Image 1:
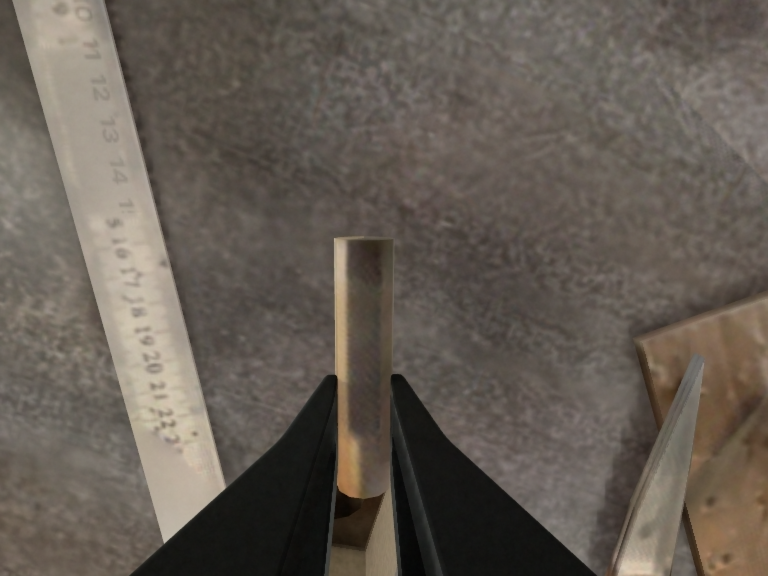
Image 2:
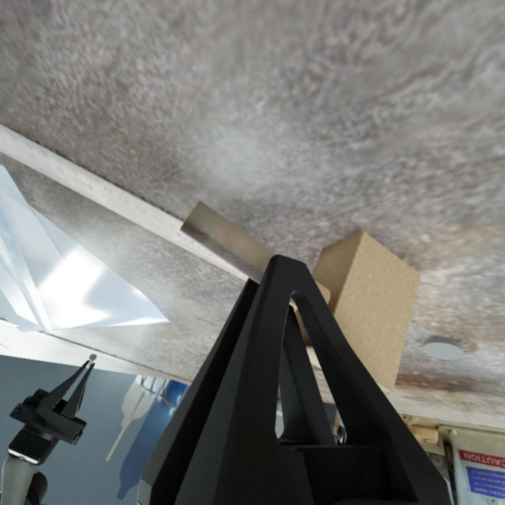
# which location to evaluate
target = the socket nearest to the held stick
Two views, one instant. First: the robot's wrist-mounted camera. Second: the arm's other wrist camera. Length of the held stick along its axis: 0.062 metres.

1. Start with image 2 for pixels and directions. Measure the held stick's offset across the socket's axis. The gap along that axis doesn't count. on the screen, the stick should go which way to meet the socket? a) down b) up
a
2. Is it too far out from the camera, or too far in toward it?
Too far in toward the camera, 7.0 mm.
